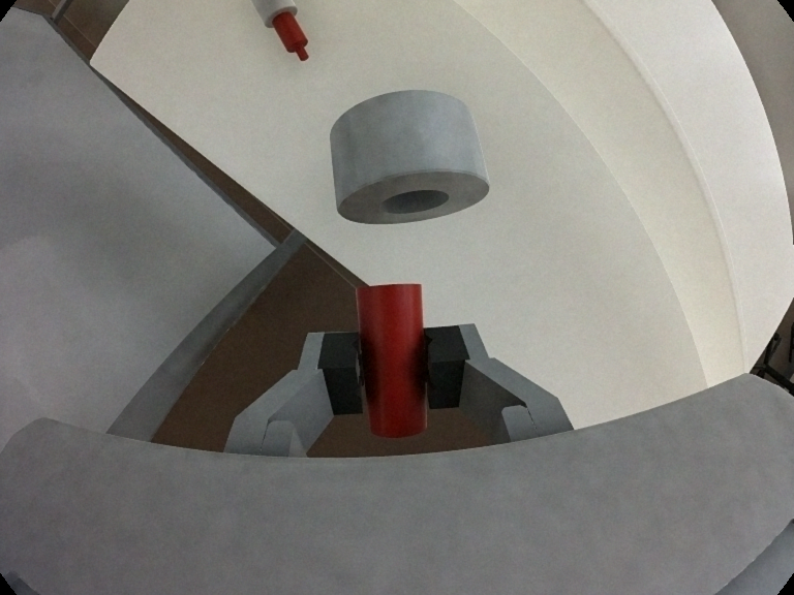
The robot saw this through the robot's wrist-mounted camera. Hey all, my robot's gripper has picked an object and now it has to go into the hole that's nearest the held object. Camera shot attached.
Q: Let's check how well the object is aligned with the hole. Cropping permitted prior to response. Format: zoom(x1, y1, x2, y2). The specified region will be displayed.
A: zoom(140, 110, 560, 530)
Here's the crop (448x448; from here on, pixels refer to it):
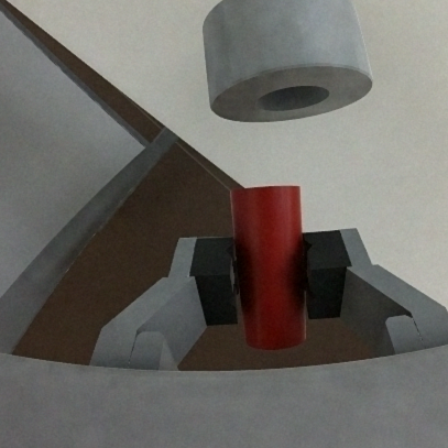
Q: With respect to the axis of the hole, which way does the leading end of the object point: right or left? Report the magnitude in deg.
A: Right, 4°
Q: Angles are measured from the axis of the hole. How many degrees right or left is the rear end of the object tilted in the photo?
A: 4° left.
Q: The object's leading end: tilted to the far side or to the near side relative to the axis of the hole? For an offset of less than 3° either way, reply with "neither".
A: neither
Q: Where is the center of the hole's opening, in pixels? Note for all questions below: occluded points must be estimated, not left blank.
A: (292, 99)
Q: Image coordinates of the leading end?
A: (265, 189)
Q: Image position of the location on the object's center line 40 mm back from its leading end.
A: (275, 332)
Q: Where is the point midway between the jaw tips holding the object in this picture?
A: (268, 250)
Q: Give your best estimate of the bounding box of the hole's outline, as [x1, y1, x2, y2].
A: [255, 85, 329, 111]
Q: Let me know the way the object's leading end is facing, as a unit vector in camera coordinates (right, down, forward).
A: [-0.07, -1.00, 0.04]
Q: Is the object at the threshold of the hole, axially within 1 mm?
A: No
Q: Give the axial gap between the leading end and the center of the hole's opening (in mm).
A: 24.1 mm
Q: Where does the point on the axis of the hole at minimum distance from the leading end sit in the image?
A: (305, 183)
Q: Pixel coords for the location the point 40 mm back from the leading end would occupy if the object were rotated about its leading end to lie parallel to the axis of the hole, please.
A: (285, 331)
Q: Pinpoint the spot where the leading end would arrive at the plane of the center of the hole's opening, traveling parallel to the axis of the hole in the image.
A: (253, 104)
